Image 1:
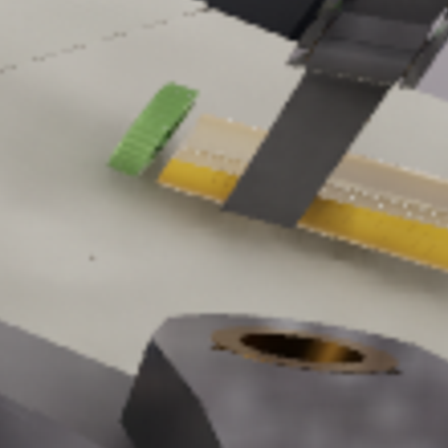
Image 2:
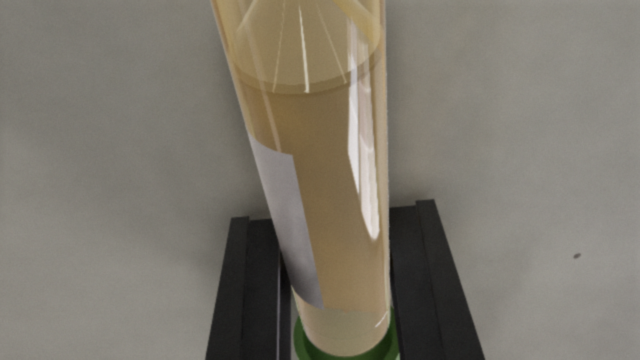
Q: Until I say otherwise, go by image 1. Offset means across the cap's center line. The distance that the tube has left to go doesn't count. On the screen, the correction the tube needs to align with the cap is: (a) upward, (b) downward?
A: (a) upward
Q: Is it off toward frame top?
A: No
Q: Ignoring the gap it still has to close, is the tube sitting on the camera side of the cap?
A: No
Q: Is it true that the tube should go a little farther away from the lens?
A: No
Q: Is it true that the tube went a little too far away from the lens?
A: Yes
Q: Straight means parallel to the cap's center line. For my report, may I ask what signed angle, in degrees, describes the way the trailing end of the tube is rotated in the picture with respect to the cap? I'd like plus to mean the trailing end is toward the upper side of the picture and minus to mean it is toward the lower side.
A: +4°
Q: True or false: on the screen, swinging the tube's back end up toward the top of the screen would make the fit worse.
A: True
